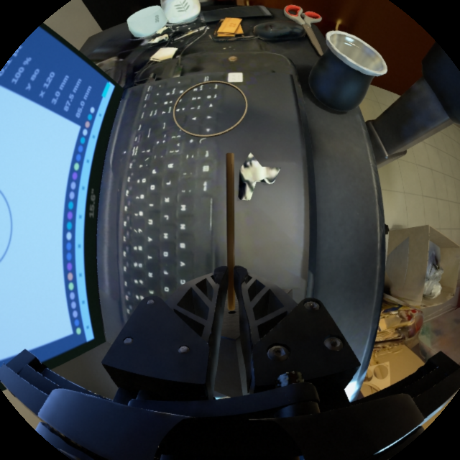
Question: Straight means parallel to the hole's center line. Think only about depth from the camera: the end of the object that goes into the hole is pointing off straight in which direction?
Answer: Away from the camera
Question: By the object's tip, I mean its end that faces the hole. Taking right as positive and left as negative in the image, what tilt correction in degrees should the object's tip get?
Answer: 5.5°
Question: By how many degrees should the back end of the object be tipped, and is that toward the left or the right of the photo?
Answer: 5.5°, toward the left.
